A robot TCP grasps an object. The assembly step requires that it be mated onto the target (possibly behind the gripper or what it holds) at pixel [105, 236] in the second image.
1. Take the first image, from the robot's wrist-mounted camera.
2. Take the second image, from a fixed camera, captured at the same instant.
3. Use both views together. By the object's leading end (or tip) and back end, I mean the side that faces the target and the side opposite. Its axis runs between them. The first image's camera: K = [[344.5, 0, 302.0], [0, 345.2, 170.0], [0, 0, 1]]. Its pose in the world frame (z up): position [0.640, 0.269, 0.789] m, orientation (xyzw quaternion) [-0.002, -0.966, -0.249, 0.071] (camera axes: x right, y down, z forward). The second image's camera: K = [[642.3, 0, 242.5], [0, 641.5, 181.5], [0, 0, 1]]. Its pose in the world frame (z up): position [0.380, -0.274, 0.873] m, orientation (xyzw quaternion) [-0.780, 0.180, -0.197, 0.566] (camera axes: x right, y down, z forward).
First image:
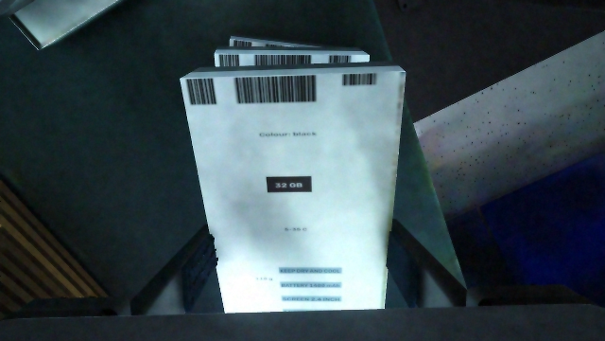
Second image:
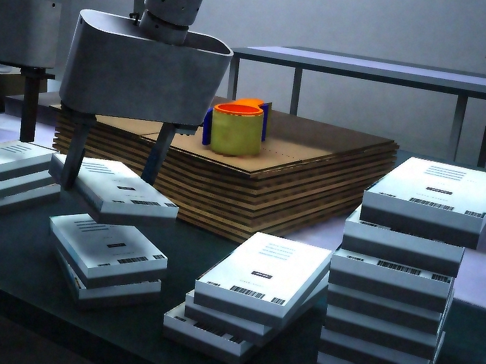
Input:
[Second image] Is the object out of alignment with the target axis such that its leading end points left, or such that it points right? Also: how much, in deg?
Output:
11 deg left
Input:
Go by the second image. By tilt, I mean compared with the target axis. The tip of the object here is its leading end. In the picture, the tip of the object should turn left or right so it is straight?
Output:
right
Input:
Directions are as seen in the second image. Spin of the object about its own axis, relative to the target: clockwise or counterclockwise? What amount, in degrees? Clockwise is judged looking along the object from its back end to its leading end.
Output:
4 deg counterclockwise
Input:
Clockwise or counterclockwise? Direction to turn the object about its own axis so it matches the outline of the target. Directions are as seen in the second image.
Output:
Clockwise
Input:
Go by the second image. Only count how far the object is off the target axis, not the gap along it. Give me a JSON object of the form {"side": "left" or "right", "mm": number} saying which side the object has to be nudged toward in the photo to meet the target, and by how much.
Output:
{"side": "left", "mm": 1}
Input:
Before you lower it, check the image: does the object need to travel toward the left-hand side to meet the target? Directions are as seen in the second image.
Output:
Yes
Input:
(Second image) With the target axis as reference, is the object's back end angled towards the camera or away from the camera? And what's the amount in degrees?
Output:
1 deg away
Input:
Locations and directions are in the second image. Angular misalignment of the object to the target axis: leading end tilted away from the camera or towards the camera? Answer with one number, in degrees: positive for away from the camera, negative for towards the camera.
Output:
-1
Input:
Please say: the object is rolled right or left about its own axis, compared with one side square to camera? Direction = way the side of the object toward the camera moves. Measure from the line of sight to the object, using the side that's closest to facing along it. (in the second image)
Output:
Right
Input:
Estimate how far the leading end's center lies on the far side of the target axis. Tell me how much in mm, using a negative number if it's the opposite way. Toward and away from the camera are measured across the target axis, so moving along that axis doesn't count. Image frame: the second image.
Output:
-3
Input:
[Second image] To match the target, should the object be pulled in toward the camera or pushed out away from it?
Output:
Pushed out
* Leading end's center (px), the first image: (301, 209)
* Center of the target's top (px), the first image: (291, 173)
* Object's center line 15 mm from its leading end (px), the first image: (300, 225)
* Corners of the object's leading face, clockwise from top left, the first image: (198, 67), (394, 60), (375, 310), (239, 309)
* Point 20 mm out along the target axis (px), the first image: (295, 189)
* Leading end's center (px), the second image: (107, 199)
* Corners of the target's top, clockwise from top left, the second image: (48, 216), (118, 210), (168, 257), (87, 268)
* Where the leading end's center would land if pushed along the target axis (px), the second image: (106, 237)
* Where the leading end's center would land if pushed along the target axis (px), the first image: (292, 169)
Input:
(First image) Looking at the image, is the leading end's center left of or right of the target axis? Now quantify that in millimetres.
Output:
1 mm right
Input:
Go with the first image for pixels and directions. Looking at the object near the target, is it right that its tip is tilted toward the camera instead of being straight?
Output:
No
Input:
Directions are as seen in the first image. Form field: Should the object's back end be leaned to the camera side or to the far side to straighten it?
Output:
The back end should be leaned 5° to the far side.
